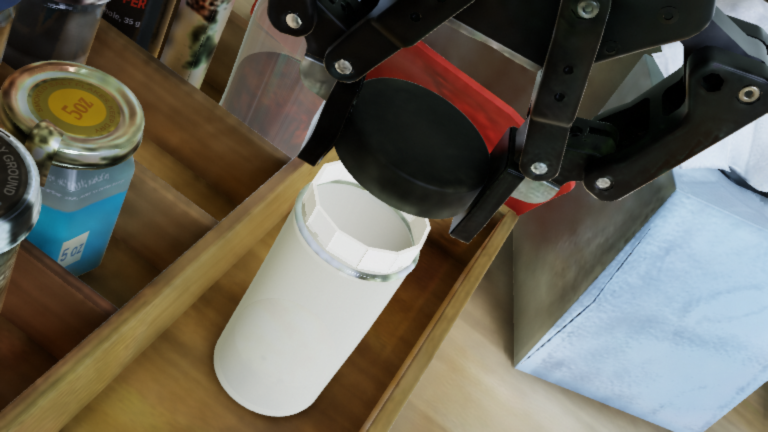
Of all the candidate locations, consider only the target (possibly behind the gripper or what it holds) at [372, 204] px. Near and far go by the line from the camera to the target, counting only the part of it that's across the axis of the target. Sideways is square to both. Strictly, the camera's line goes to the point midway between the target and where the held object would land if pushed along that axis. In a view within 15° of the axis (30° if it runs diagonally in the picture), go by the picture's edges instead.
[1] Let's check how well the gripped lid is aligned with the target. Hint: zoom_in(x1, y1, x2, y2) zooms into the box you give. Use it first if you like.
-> zoom_in(230, 30, 510, 310)
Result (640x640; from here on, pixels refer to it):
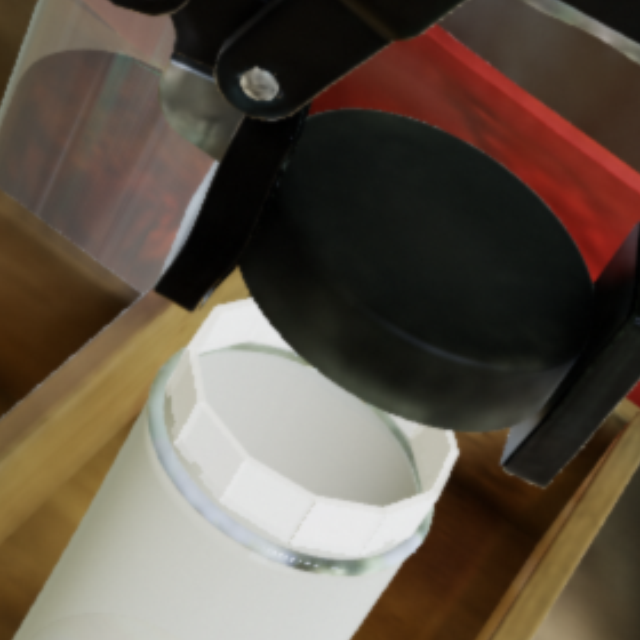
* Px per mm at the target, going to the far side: 4.1
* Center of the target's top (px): (325, 399)
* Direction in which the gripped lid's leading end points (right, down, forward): [-0.43, 0.65, 0.62]
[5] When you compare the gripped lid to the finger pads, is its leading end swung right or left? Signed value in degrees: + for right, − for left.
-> 0
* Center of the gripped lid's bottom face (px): (397, 298)
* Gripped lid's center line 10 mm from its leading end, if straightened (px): (429, 247)
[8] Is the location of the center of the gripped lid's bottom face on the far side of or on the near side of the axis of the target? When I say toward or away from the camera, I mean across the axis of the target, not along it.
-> Near side
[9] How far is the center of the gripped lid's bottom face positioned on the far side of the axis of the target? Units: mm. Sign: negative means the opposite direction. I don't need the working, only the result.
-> -6
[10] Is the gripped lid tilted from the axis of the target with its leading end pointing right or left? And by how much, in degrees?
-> 1° left
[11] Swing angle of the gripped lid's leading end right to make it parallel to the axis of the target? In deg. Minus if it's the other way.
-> 1
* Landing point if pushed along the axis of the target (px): (318, 425)
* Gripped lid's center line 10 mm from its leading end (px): (430, 247)
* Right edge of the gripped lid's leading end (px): (550, 395)
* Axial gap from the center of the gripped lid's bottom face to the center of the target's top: 27 mm
